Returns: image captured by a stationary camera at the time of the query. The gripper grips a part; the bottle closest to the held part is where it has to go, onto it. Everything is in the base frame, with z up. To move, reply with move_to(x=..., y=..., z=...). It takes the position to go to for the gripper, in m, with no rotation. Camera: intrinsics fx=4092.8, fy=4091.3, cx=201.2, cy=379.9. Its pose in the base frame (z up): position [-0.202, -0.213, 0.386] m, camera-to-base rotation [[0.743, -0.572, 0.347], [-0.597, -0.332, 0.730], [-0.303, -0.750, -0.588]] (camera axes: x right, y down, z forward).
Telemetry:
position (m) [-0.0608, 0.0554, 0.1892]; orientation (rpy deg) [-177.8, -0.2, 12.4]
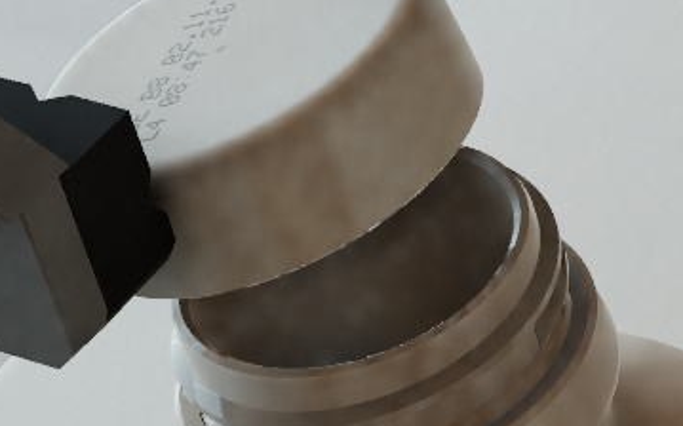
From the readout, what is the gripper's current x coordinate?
-0.0608
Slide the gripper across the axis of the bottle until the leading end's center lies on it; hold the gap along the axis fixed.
move_to(x=-0.0618, y=0.0478, z=0.1892)
